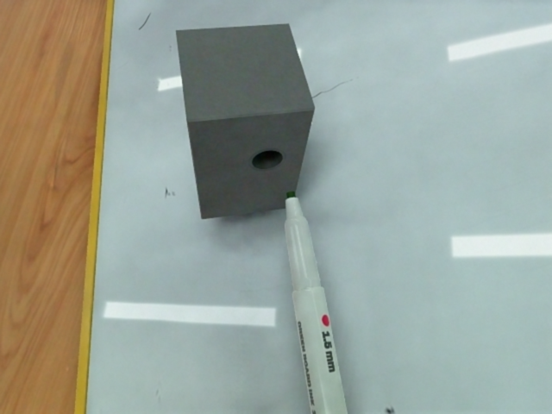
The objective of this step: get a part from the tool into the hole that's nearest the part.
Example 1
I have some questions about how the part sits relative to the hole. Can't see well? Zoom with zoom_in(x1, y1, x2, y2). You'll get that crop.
zoom_in(210, 120, 360, 270)
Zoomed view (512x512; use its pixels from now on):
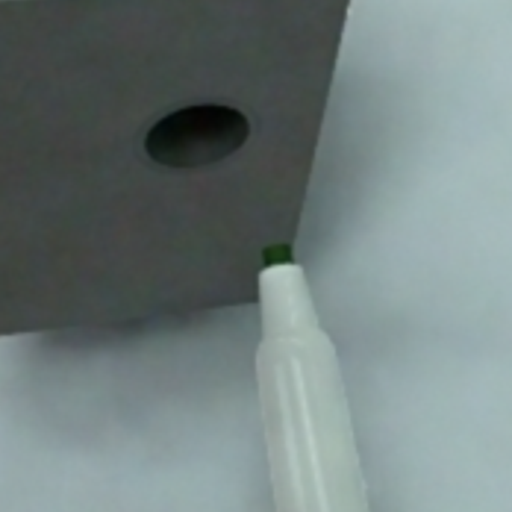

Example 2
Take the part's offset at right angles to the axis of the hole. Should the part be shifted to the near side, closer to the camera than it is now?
Yes

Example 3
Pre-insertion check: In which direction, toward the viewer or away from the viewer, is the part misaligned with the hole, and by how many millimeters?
Away from the viewer, 2.2 mm

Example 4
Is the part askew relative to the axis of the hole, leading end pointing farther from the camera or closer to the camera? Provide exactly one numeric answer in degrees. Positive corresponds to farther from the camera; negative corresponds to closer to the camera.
-7.3

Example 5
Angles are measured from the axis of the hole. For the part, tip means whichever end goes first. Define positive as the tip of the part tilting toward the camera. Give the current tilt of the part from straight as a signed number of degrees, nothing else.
7.3
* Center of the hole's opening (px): (197, 137)
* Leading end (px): (276, 249)
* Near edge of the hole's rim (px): (189, 106)
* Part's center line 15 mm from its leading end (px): (302, 395)
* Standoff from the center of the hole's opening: 13.5 mm
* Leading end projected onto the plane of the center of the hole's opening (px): (249, 137)
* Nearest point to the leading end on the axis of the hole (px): (222, 250)
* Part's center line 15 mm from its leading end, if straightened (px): (310, 386)
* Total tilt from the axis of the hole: 8.0 degrees
